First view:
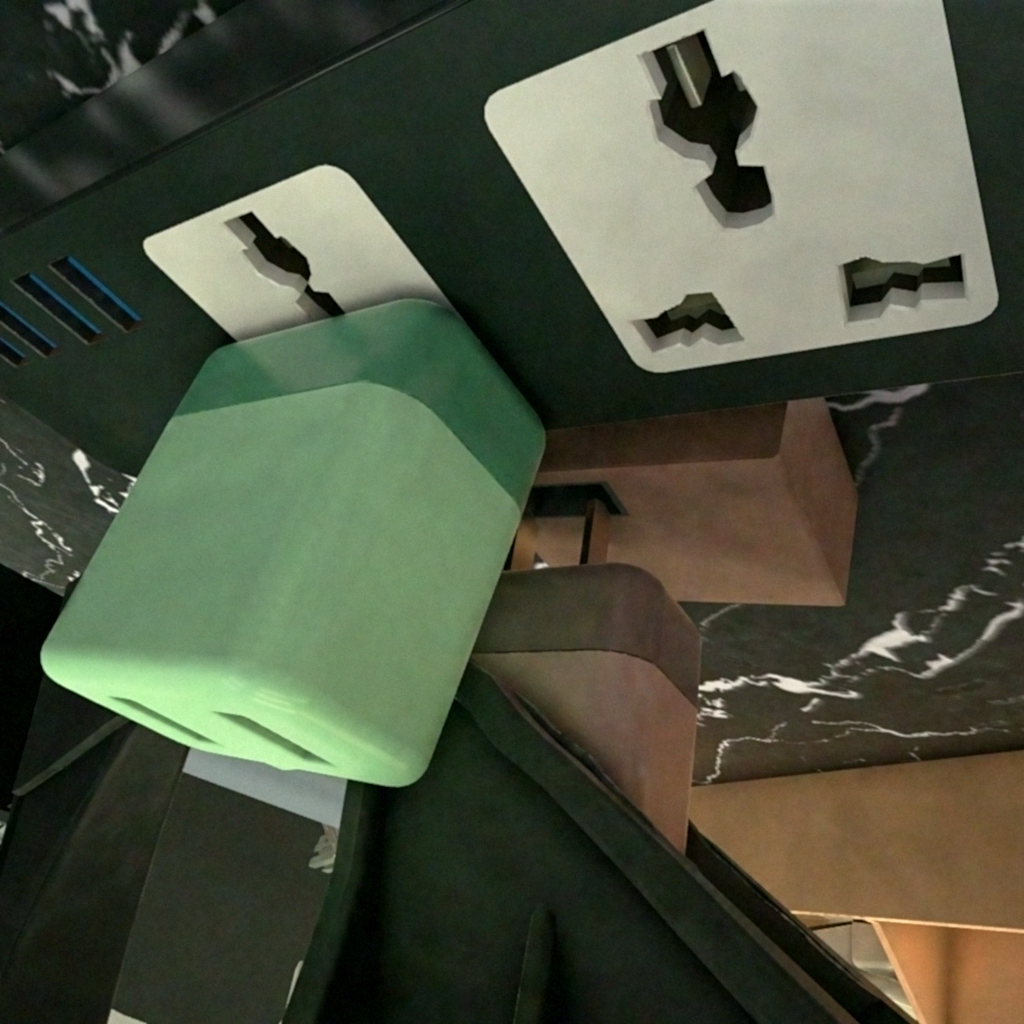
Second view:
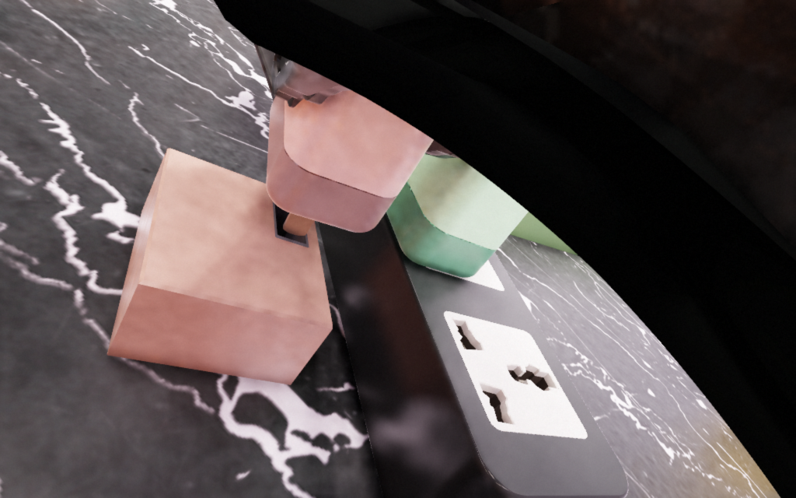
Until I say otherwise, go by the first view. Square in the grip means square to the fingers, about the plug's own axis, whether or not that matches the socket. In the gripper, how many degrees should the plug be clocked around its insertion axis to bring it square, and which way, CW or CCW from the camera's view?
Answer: 3° CCW
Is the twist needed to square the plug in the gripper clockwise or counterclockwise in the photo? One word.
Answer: counterclockwise
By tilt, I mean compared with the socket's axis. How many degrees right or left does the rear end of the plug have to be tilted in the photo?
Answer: 8° left.
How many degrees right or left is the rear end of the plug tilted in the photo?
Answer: 8° right.
